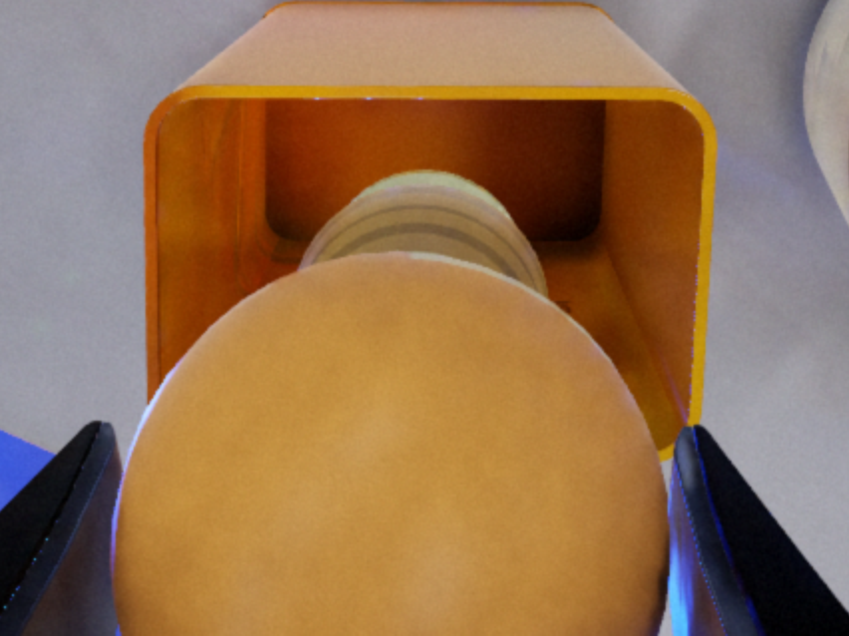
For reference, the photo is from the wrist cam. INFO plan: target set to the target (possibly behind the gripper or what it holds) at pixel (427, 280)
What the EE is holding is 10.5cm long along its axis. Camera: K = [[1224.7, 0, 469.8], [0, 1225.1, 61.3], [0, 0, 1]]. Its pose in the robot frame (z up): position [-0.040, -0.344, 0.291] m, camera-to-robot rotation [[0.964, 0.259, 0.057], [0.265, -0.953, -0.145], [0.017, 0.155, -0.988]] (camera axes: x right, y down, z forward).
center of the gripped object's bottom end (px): (425, 269)
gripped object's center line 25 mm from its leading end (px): (419, 319)
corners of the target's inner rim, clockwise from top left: (149, 96), (705, 99), (691, 454), (160, 454)
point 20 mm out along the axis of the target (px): (425, 329)
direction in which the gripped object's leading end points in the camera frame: [-0.01, -0.09, 1.00]
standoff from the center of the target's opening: 2.3 mm
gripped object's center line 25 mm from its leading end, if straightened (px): (421, 332)
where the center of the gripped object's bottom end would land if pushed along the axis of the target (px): (425, 264)
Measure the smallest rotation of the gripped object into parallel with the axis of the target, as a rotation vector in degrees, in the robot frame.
[4, 2, 0]
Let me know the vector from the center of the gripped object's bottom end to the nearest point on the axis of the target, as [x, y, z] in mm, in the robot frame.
[1.0, -2.3, 0.0]
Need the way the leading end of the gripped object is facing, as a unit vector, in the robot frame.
[0.03, -0.06, -1.00]
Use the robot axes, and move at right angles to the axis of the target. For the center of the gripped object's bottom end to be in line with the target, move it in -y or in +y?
-y
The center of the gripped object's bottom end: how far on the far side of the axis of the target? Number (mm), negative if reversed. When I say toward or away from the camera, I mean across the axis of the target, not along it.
-2.5
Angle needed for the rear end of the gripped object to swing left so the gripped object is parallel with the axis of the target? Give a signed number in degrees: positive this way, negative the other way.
-0.9
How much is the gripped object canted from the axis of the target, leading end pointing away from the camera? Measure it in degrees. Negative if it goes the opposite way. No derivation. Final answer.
+3.9
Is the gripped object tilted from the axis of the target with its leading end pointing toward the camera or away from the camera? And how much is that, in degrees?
3.9° away
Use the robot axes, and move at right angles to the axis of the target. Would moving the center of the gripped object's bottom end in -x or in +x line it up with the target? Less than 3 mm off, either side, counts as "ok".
ok
